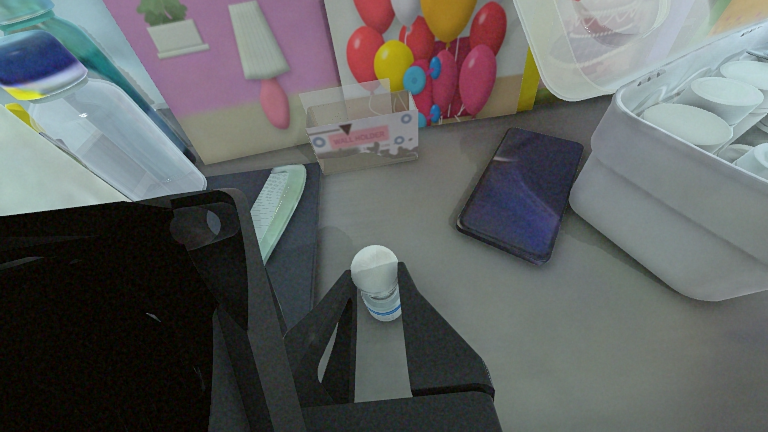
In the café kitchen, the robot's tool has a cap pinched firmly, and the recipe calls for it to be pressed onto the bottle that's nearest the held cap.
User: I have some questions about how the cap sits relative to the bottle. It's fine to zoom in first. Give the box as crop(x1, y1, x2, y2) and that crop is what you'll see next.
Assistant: crop(330, 230, 430, 330)
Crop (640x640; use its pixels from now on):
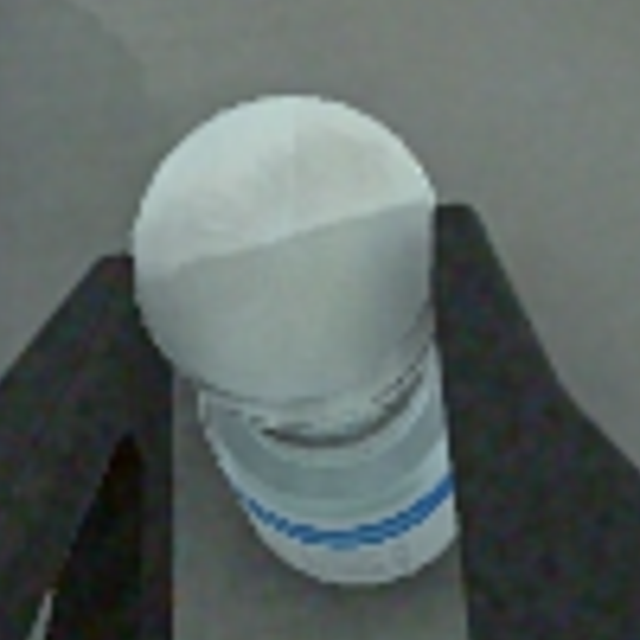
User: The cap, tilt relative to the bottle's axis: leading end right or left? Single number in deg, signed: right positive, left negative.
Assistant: 4
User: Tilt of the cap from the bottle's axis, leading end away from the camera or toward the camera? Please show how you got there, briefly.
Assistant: Leading end at (303, 275)
10 mm back along its center line: (286, 247)
If it were straight, that would be at (289, 230)
The difference has a component of 15.2 px toward the camera
At about 10.64 px/mm, that's 15.2 / 10.64 = 1.4 mm
Its upper end leans asin(1.4 / 10) = 8° that way, so its leading end points away from the camera
=> away
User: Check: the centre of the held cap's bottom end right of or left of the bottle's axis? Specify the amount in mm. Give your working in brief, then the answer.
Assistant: Leading end at (303, 275), bottle at (324, 343)
Gap along the axis ≈ 16.5 mm
Pushed straight on, it lands at (324, 341)
Its miss has a component of 1.1 px right
Scale that way ≈ 10.06 px/mm
Offset = 1.1 / 10.06 = 0.1 mm
=> right, 0.1 mm
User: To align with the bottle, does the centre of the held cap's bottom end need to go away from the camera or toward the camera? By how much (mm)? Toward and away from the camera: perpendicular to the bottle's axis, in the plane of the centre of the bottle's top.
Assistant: toward, 0.2 mm
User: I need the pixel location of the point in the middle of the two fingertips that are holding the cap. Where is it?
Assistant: (297, 279)
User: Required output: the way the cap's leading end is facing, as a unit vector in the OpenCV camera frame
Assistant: [0.12, 0.44, 0.89]
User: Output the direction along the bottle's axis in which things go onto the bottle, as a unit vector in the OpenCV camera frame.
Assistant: [0.11, 0.58, 0.81]
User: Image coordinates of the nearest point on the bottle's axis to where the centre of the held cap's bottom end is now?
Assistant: (303, 278)
